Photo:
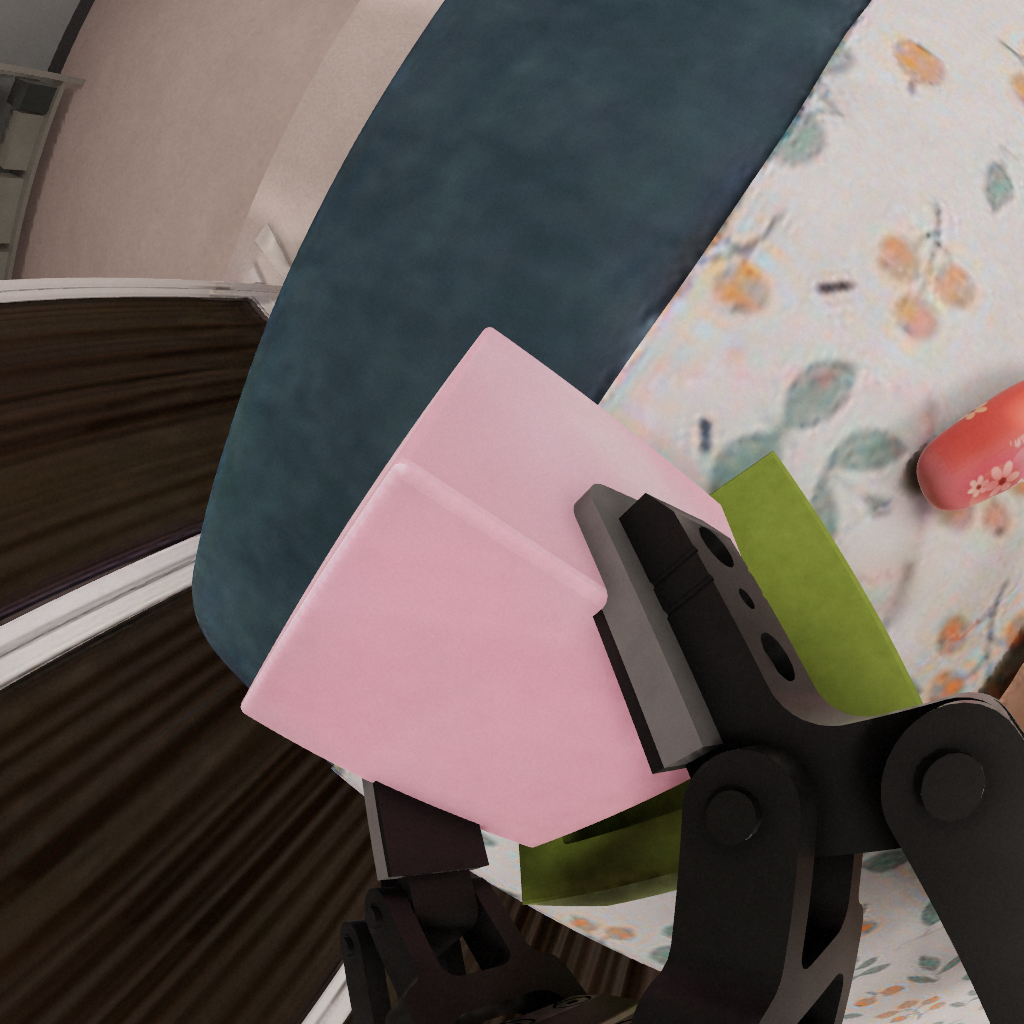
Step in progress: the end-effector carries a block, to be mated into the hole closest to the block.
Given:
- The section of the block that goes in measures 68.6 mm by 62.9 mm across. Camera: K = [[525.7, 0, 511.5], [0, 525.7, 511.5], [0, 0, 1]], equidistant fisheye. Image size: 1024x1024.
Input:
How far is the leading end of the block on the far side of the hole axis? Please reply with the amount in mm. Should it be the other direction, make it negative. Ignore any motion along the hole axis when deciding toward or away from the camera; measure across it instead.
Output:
-8.0
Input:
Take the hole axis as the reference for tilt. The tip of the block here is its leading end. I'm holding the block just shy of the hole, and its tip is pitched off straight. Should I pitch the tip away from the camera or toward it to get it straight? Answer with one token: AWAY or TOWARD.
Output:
AWAY
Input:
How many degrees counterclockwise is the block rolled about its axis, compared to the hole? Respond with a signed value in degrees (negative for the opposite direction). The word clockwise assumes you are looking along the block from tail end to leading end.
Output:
+0.2
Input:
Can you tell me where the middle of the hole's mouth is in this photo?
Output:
[654, 694]
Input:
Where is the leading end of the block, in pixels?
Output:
[636, 679]
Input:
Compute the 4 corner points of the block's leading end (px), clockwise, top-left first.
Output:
[550, 653], [722, 504], [799, 720], [532, 850]
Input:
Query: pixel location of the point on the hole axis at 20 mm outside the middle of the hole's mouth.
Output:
[612, 670]
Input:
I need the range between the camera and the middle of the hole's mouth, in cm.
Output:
14.2 cm
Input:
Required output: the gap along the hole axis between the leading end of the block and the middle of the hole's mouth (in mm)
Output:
20.4 mm
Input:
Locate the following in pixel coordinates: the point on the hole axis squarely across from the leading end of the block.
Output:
[611, 669]
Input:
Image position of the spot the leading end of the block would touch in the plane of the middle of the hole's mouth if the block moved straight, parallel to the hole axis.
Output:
[678, 703]
